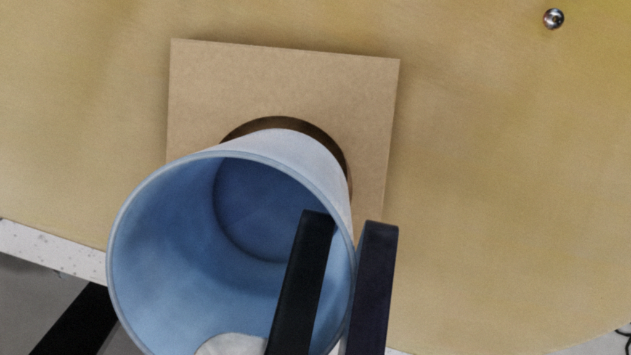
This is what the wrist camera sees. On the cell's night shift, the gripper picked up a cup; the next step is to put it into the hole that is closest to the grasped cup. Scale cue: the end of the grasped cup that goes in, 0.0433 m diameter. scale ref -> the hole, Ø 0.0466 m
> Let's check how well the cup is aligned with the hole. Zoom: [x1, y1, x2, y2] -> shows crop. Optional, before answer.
[160, 30, 450, 320]
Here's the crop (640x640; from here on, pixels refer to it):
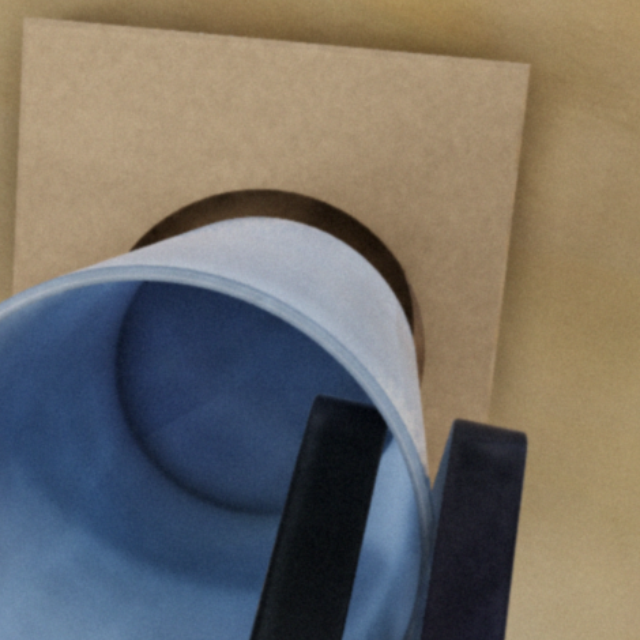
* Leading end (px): (262, 369)
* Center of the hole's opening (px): (261, 353)
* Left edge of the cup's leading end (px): (110, 366)
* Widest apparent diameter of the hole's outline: 330 px
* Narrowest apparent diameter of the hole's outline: 318 px
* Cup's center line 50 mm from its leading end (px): (186, 488)
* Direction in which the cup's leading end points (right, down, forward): [0.09, -0.20, 0.98]

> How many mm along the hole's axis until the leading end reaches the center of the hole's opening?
Unclear when looking along the axis: probably 0 to 17 mm. A side view would settle it.
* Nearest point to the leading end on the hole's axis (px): (260, 368)
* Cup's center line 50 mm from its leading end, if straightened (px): (254, 497)
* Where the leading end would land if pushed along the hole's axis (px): (263, 354)

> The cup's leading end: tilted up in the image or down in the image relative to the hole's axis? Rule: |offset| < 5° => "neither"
neither

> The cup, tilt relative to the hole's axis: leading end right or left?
Right

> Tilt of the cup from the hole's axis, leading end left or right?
Right
